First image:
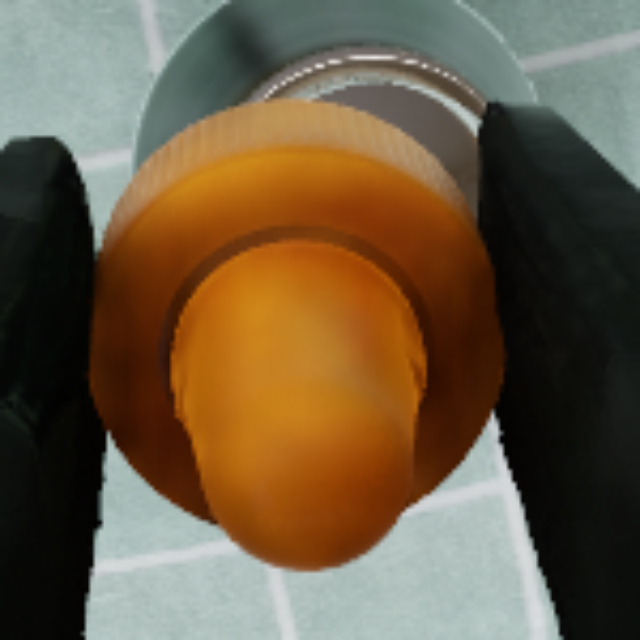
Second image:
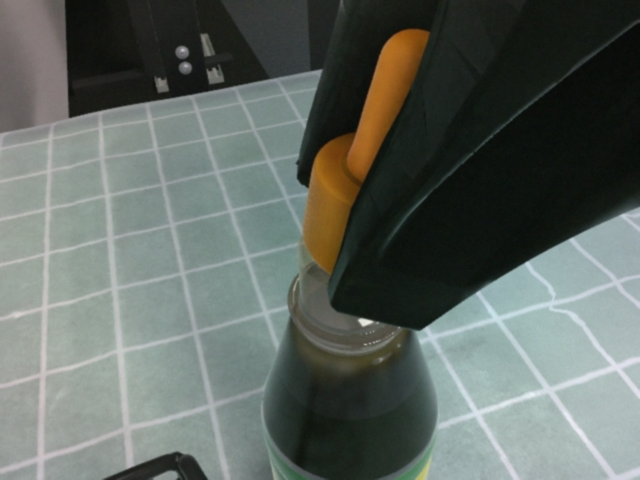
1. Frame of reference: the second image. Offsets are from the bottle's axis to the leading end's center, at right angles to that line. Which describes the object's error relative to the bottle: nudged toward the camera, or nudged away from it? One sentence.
It's nudged toward the camera.
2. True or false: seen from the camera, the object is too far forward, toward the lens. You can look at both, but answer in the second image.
True
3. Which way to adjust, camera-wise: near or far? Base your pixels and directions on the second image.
Far.
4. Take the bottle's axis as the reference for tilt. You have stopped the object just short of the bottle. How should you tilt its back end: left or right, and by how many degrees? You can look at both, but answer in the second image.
Left, 7°
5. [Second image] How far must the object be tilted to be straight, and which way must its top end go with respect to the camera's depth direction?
2 degrees, top end toward the camera
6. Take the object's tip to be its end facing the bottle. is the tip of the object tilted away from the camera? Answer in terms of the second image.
no
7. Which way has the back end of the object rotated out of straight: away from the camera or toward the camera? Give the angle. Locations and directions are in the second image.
Away from the camera, 2°
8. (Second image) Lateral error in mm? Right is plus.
6 mm
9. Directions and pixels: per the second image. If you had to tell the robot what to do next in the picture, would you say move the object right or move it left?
I'd say move it left.
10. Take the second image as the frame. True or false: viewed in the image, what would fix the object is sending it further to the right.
False
